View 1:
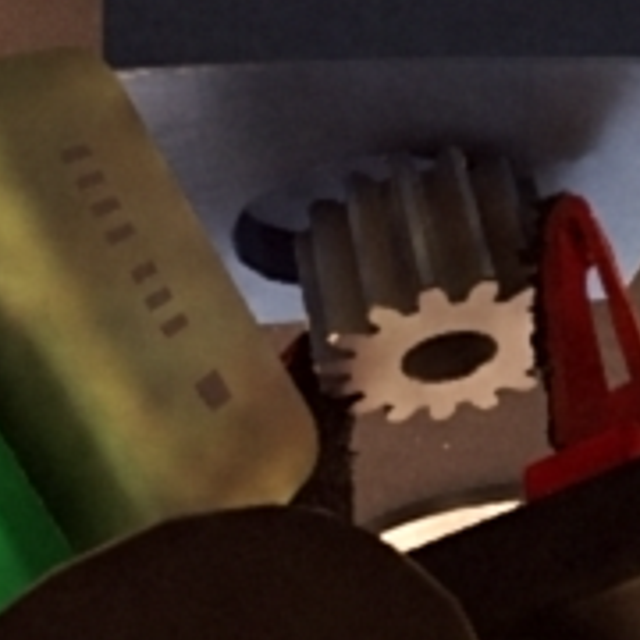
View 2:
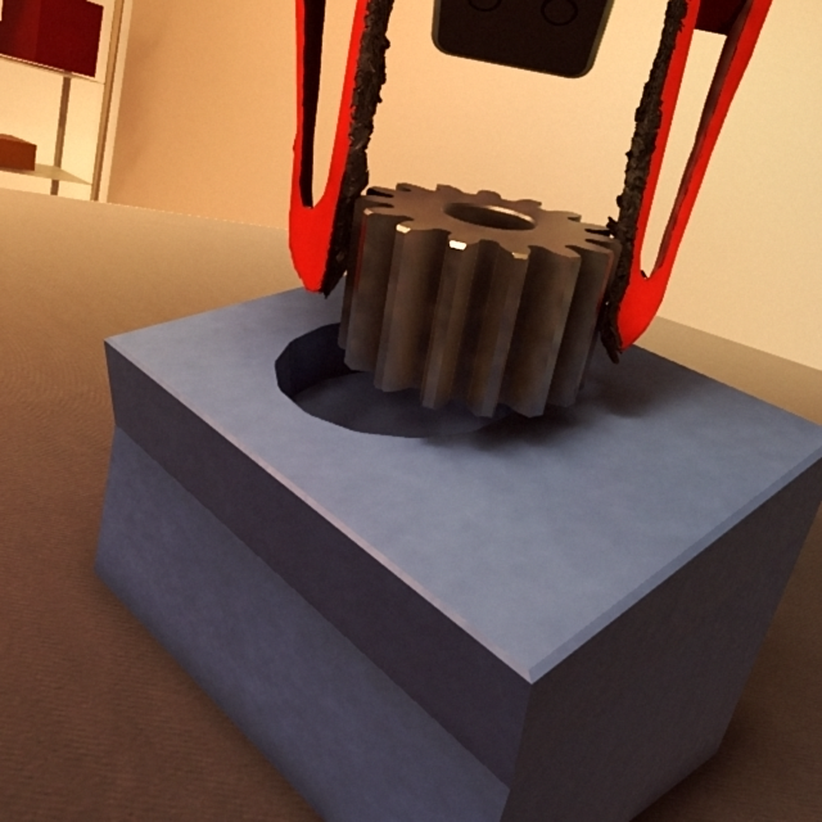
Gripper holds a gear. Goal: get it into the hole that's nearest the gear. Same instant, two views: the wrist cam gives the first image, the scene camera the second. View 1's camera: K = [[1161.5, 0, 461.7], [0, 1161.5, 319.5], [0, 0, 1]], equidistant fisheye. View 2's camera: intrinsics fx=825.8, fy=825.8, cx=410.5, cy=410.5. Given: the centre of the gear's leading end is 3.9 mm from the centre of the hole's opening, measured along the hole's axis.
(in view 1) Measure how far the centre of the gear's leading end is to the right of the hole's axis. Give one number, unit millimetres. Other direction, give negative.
10
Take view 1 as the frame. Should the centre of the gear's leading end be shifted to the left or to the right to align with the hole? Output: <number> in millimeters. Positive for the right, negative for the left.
-10
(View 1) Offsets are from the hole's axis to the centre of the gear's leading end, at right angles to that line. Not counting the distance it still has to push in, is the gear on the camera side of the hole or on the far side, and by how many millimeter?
On the camera side, 3 mm.
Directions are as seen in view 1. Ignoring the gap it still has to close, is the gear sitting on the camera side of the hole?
Yes
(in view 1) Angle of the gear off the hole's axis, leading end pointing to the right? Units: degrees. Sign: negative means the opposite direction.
-2
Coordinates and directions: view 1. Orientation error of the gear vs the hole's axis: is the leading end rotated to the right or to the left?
left
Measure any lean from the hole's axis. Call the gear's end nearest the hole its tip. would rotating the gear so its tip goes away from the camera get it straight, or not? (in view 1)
no
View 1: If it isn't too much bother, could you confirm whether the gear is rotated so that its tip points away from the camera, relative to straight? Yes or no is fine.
Yes
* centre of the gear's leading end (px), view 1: (419, 228)
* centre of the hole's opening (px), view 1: (359, 228)
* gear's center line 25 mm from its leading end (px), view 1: (449, 356)
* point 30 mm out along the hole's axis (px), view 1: (386, 389)
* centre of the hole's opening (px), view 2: (401, 369)
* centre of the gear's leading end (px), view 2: (460, 361)
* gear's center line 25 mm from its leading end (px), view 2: (488, 217)
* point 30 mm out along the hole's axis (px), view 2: (412, 202)
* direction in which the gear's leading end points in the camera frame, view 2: [-0.15, 0.88, 0.44]
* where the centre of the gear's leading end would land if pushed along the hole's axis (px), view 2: (458, 381)
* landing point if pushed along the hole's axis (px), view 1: (416, 209)
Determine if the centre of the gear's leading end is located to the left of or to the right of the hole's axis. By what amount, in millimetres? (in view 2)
right, 10 mm
